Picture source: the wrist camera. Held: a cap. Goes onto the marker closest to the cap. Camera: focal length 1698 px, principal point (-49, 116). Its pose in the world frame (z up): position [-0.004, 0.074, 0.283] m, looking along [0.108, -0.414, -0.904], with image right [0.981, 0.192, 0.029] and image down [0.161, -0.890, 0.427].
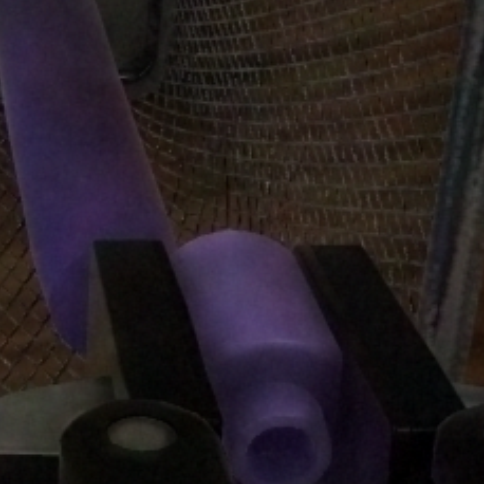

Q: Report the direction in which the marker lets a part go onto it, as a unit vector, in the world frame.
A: [0.00, 0.00, -1.00]
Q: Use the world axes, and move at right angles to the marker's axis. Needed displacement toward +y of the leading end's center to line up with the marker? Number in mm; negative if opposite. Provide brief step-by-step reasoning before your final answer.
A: Move to the right ≈ -11.2 mm, along [0.89, 0.46, 0.00]
Move further from the camera ≈ 9.2 mm, along [0.46, -0.89, 0.00]
y: -11.2 × 0.46 + 9.2 × -0.89 = -13.3 mm
Final answer: -13.3
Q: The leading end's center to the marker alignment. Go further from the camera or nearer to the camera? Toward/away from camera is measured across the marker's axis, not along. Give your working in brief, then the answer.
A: Leading end at (227, 295), marker at (118, 304)
Gap along the axis ≈ 18.1 mm
Pushed straight on, it lands at (198, 209)
Its miss has a component of 71.5 px nearer to the camera
Scale that way ≈ 7.79 px/mm
Offset = 71.5 / 7.79 = 9.2 mm
Final answer: further
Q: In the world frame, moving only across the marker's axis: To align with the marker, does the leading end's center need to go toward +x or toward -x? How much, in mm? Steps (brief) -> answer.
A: Move to the right ≈ -11.2 mm, along [0.89, 0.46, 0.00]
Move further from the camera ≈ 9.2 mm, along [0.46, -0.89, 0.00]
x: -11.2 × 0.89 + 9.2 × 0.46 = -5.7 mm
Final answer: -x, 5.7 mm
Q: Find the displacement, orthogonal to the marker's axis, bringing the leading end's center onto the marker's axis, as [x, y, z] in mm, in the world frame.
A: [-5.7, -13.3, 0.0]
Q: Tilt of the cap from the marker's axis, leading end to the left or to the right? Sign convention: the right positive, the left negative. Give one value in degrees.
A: 0
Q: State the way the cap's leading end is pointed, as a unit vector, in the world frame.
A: [0.00, 0.01, -1.00]
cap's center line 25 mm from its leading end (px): (276, 450)
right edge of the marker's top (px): (187, 286)
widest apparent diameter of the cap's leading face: 160 px
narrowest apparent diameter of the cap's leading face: 133 px
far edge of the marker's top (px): (135, 360)
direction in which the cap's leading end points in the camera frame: [-0.02, -0.44, 0.90]
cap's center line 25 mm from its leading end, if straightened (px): (278, 447)
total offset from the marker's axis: 14.5 mm
